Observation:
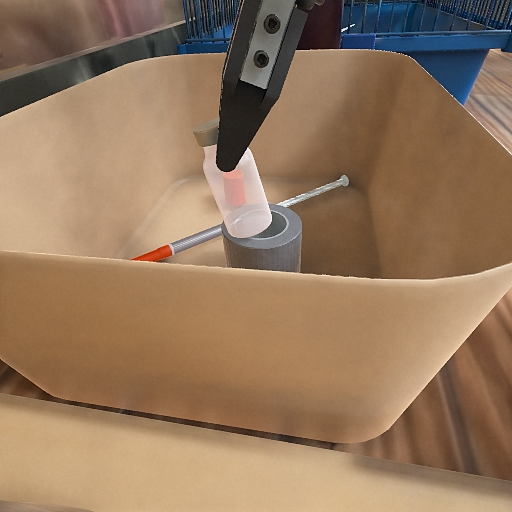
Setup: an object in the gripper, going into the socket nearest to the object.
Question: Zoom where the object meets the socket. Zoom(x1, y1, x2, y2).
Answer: zoom(150, 60, 350, 260)
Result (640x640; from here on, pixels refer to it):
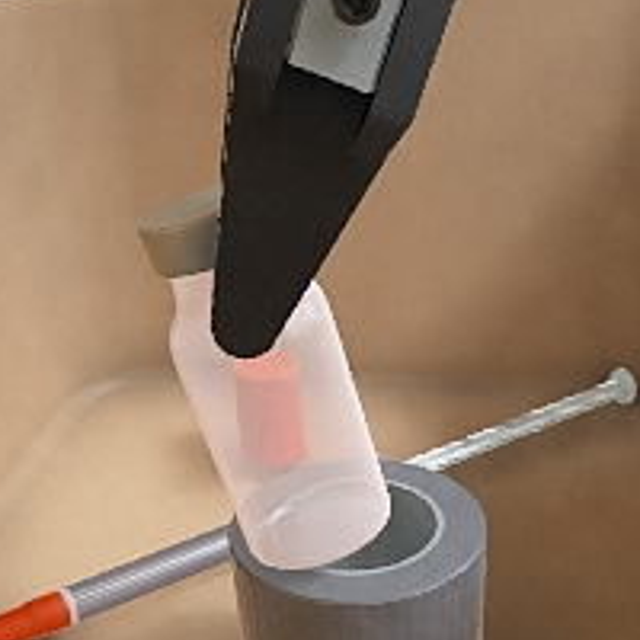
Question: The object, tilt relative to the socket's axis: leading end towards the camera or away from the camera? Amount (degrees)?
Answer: towards, 5.4°
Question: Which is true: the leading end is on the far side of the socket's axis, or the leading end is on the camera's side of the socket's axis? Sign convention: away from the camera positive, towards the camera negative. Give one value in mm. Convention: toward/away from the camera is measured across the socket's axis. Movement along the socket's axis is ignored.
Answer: -6.1
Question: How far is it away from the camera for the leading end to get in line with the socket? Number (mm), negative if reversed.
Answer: 6.1
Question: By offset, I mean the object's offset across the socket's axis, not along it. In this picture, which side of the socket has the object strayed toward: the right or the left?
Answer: It has strayed toward the left.
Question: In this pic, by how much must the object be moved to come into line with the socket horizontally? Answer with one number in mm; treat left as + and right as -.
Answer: -5.5 mm
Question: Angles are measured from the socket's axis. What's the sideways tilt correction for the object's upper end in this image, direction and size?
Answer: Right, 14.1°
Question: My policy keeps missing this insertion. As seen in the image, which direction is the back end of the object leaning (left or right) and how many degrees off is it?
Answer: Left, 14.1 degrees
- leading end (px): (322, 532)
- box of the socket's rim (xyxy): [276, 481, 437, 570]
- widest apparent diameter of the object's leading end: 145 px
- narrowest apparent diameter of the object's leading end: 67 px
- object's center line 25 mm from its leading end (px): (270, 386)
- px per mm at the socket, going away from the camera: 3.4
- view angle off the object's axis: 62.7°
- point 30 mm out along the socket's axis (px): (348, 350)
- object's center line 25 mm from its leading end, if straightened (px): (312, 385)
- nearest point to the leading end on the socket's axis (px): (355, 509)
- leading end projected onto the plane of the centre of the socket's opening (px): (323, 546)
